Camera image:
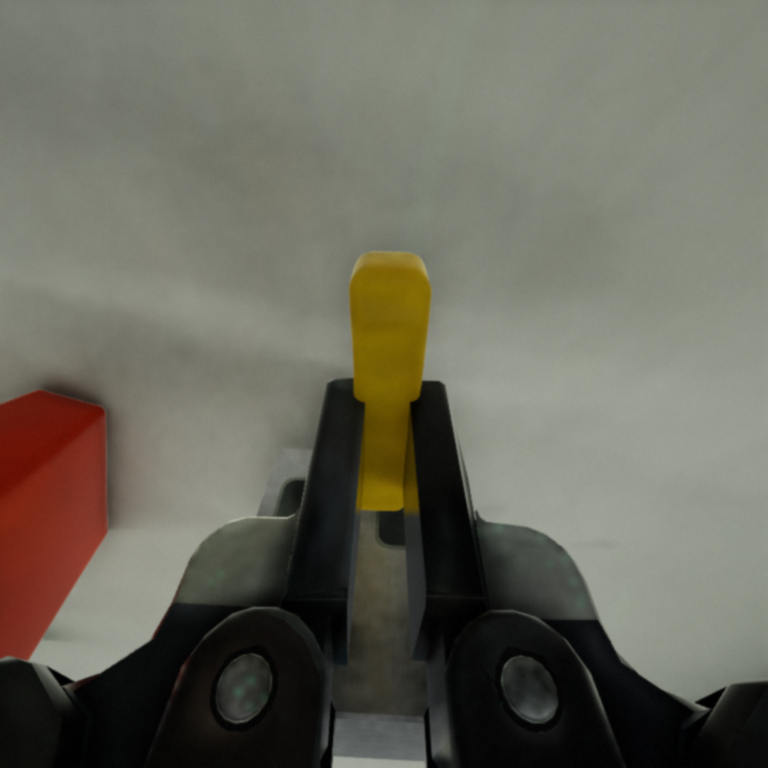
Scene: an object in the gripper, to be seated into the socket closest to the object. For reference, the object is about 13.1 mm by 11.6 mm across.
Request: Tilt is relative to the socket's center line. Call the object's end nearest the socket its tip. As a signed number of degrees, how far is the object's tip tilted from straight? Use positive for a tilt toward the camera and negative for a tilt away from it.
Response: +2°
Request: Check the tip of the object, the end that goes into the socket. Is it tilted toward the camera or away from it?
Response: Toward the camera
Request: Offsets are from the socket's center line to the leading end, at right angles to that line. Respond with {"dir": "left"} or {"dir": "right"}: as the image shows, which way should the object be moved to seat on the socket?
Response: {"dir": "right"}
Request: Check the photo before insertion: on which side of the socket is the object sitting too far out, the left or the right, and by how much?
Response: The left, 7.4 mm
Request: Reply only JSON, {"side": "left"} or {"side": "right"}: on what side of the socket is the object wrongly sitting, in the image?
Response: {"side": "left"}
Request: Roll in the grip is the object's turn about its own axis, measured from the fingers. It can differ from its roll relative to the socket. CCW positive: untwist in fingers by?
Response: +2°
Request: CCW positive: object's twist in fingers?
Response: -2°
